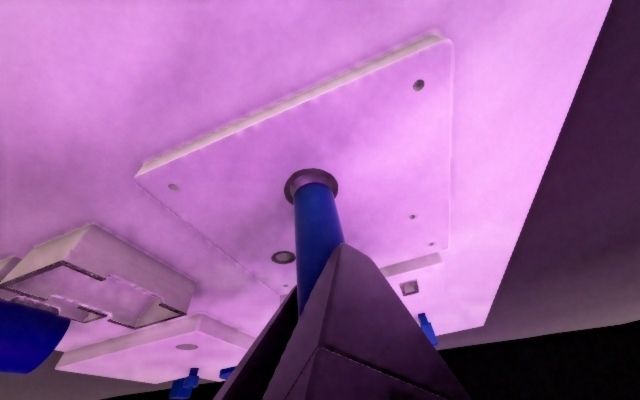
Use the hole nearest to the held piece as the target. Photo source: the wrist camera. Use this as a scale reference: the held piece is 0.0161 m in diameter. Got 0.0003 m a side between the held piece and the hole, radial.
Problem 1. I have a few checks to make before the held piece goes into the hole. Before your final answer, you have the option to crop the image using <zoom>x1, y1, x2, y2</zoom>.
<zoom>240, 140, 410, 310</zoom>
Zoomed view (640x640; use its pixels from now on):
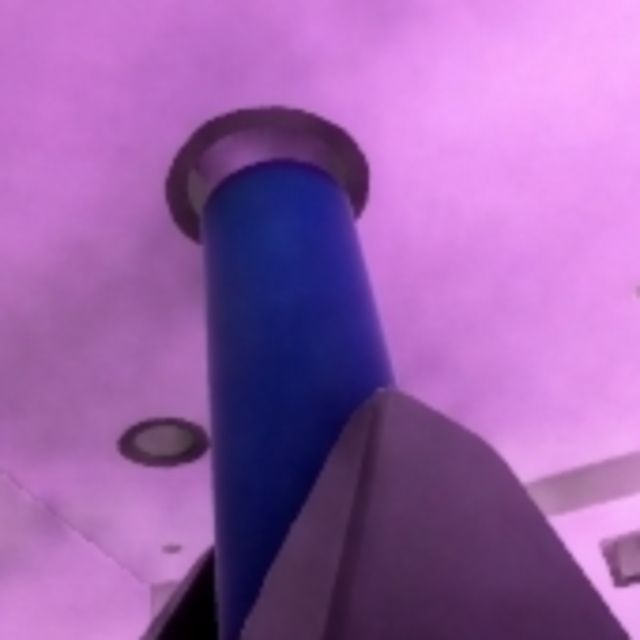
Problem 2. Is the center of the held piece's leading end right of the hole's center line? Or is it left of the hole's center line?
right
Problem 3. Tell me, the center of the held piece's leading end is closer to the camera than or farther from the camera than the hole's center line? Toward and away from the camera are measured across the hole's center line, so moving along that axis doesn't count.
farther
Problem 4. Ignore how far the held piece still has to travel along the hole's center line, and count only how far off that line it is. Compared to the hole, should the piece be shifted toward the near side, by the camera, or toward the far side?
Toward the near side, 1.9 mm.
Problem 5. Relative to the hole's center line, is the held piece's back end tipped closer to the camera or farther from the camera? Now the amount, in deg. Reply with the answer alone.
4° closer
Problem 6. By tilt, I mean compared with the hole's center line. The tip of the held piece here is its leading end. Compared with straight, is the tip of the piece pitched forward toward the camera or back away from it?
The tip is pitched back away from the camera.
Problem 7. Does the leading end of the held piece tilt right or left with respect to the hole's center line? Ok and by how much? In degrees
1° left
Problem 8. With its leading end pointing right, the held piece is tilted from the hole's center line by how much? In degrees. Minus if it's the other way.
-1
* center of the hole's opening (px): (267, 190)
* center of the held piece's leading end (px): (276, 218)
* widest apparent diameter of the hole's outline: 160 px
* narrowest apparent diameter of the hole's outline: 119 px
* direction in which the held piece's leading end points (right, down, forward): [-0.12, -0.62, 0.77]
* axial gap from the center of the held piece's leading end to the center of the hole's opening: 2.5 mm
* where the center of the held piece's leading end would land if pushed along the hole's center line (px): (274, 203)
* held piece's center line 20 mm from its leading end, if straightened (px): (293, 369)
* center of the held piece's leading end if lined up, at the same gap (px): (269, 206)
